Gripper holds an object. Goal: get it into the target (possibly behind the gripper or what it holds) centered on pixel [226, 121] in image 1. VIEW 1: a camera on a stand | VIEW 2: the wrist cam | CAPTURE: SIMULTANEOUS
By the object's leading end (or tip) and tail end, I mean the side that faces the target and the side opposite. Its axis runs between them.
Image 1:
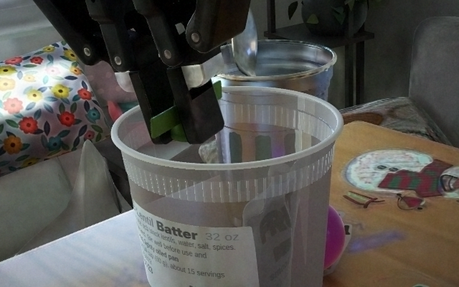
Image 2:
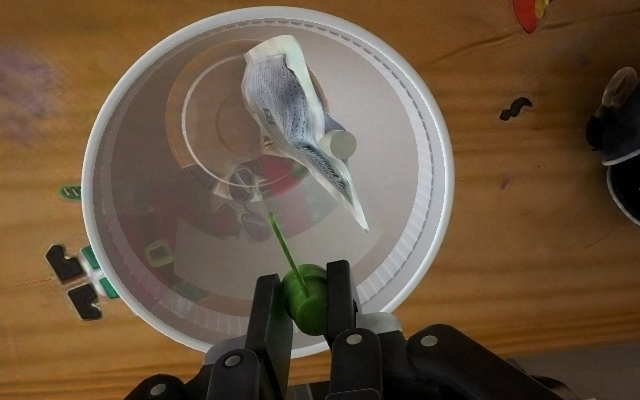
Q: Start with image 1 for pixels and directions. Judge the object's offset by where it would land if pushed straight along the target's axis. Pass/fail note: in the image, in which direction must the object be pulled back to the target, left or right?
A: Right
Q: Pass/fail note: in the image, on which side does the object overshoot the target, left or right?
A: Left
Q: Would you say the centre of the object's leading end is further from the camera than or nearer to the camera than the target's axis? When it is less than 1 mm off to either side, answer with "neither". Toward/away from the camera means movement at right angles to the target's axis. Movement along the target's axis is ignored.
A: Nearer
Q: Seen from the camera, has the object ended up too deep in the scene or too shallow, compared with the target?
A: Too shallow
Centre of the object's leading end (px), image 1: [190, 136]
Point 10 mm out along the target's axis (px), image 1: [225, 102]
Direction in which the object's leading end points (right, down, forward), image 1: [0.04, 0.94, 0.34]
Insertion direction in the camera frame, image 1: [0.05, 0.93, 0.36]
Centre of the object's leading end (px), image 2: [307, 289]
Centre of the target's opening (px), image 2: [278, 200]
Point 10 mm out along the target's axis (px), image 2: [281, 210]
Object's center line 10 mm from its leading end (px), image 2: [311, 302]
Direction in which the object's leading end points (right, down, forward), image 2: [-0.16, -0.27, 0.95]
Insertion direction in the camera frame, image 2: [-0.17, -0.29, 0.94]
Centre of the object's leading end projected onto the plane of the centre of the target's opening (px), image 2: [305, 285]
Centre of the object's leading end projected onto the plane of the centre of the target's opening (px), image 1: [190, 141]
